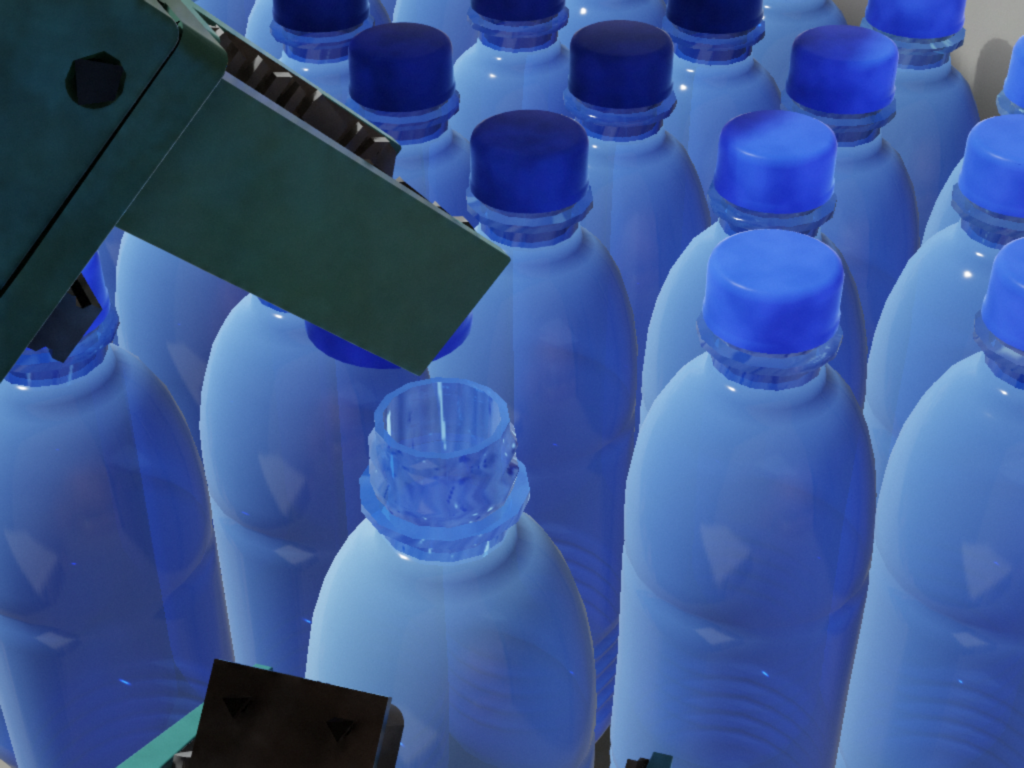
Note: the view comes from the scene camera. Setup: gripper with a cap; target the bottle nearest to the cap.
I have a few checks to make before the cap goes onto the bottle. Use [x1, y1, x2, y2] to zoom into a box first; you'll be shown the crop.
[200, 210, 570, 580]
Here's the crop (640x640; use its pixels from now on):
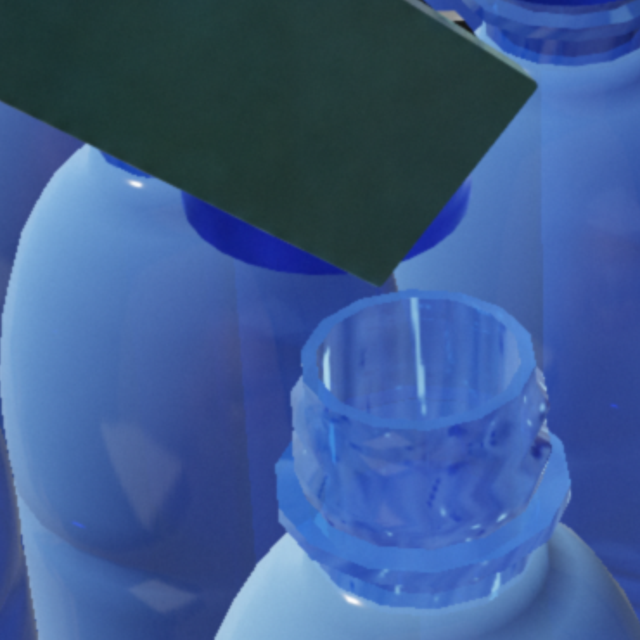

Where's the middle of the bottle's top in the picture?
(418, 357)

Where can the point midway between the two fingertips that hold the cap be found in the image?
(347, 66)

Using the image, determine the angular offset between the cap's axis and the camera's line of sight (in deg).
56°

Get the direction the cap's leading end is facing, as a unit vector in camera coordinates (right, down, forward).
[-0.02, 0.81, 0.59]

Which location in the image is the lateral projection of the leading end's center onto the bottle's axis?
(413, 223)

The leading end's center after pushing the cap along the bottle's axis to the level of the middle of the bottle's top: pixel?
(334, 323)

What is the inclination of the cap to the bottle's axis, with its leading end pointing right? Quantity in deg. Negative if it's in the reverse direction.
-1

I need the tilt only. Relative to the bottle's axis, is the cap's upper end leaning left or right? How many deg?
Right, 1°

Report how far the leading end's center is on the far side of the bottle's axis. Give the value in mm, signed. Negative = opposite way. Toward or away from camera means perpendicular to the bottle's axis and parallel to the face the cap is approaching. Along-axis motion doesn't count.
+7

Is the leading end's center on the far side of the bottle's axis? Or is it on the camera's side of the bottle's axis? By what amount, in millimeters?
Far side, 7 mm
